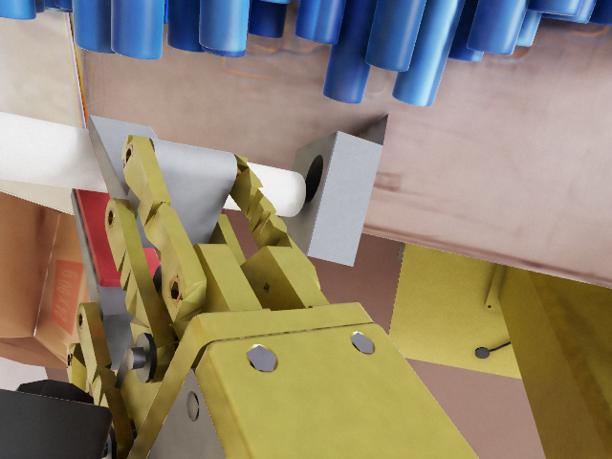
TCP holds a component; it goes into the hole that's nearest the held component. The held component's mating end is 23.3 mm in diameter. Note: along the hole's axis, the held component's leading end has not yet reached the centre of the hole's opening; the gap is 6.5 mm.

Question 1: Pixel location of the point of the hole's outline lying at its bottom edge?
(305, 203)

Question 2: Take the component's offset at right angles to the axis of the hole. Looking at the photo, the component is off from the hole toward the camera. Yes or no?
No

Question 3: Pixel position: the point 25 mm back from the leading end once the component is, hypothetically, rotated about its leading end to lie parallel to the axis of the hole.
(247, 181)

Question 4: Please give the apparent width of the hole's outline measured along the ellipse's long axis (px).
51

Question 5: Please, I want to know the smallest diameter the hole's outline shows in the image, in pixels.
14

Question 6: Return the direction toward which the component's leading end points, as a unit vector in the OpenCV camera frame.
[0.80, 0.09, 0.59]

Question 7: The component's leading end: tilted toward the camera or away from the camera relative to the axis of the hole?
Away

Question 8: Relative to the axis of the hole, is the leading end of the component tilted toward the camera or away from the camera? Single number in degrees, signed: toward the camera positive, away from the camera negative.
-20

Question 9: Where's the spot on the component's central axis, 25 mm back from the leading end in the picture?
(251, 187)

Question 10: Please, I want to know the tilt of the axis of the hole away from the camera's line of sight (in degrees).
74

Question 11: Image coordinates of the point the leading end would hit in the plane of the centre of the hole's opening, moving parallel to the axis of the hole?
(305, 198)

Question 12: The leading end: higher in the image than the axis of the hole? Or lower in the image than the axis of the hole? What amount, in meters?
0.011 m lower

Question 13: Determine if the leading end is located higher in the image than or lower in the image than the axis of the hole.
Lower

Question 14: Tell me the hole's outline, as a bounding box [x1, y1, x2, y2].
[303, 154, 323, 203]

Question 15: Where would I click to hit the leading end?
(293, 194)

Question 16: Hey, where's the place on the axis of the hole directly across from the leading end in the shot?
(301, 175)
